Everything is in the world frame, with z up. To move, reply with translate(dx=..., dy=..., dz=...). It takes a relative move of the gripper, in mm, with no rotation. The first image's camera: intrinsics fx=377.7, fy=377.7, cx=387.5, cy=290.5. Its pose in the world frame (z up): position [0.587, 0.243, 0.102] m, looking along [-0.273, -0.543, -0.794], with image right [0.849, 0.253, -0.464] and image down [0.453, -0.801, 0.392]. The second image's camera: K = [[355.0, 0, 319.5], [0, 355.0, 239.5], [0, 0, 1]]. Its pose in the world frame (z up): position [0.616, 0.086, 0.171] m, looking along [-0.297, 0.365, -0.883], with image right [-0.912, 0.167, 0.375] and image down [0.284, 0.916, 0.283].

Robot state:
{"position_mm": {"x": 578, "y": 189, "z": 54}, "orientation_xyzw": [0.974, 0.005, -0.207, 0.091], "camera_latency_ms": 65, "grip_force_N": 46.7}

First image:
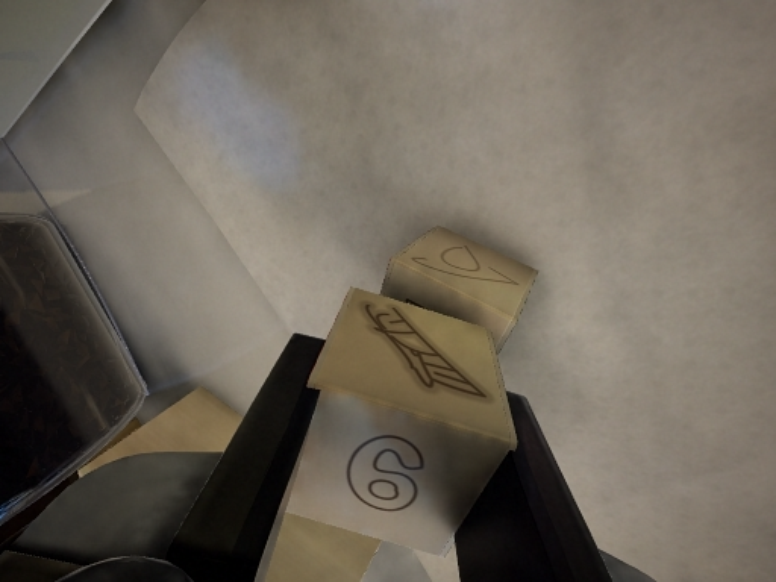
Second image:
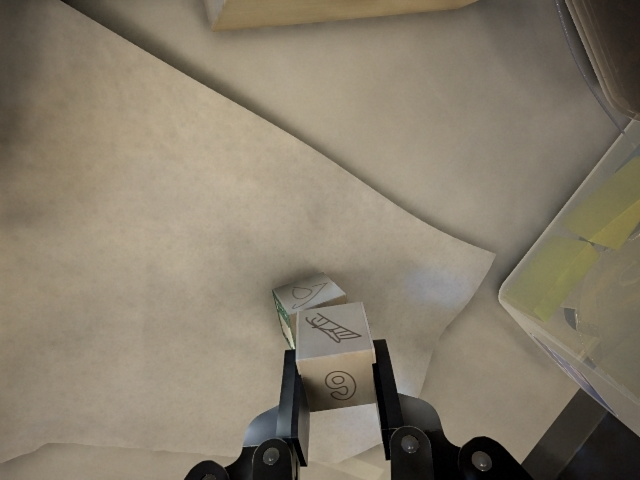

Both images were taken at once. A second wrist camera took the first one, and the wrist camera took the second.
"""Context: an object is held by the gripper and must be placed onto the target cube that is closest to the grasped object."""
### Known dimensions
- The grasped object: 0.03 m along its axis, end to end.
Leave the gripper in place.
translate(dx=0, dy=0, dz=0)
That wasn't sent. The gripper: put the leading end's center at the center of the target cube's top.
translate(dx=3, dy=3, dz=-8)
